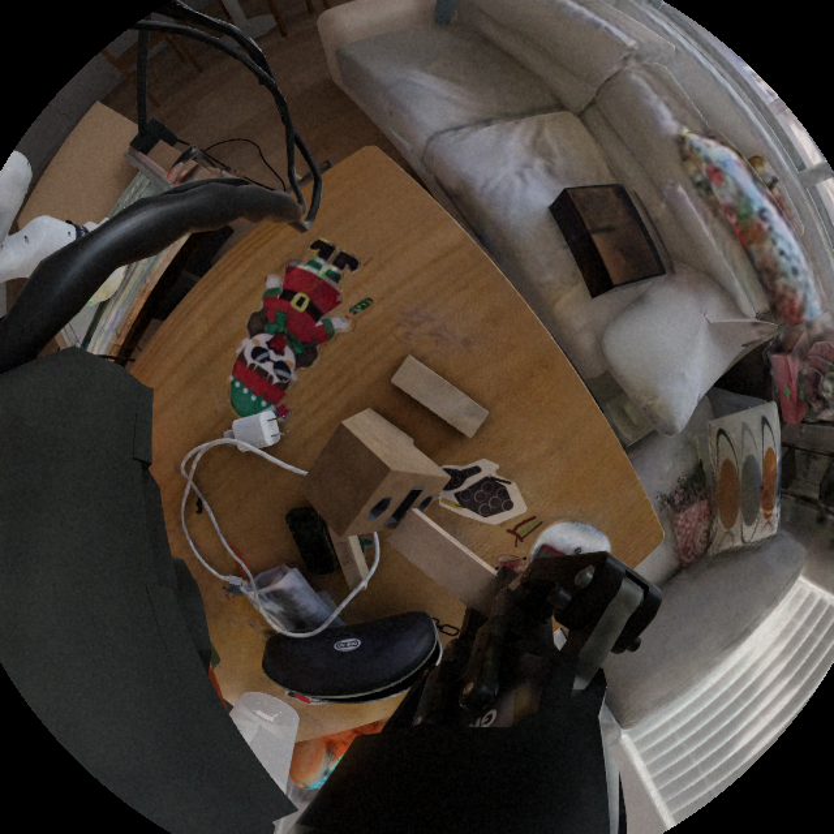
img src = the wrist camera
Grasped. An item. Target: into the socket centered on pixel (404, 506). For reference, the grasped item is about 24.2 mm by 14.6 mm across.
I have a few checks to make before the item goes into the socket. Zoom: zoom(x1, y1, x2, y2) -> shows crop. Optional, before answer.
zoom(360, 460, 540, 640)
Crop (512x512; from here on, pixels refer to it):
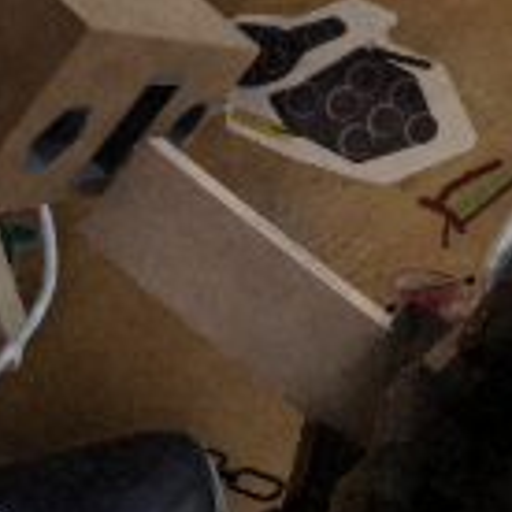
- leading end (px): [119, 182]
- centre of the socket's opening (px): [128, 133]
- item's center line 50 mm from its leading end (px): [308, 335]
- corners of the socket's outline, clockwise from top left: [148, 84], [180, 85], [109, 176], [73, 182]
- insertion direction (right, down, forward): [-0.70, -0.55, 0.45]
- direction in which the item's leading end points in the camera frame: [-0.76, -0.56, 0.33]
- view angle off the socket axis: 72°
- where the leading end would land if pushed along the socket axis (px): [105, 168]
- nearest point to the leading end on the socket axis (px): [142, 146]
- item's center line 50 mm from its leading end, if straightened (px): [299, 347]
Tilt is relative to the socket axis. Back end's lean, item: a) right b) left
a
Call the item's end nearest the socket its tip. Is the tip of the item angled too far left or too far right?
Too far left
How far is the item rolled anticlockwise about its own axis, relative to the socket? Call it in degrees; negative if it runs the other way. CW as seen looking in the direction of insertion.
-8
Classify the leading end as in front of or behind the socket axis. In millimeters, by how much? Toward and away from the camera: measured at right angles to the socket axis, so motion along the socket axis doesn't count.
Can't tell exactly from this view: somewhere between 1.0 mm in front and 9.0 mm behind. A closer look or another angle would help.
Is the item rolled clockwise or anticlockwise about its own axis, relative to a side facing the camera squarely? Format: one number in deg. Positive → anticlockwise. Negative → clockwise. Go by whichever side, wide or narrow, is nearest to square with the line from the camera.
12
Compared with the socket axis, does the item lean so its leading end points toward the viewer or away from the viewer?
toward
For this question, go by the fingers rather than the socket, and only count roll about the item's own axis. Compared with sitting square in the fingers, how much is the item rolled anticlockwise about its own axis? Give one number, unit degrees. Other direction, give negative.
-11
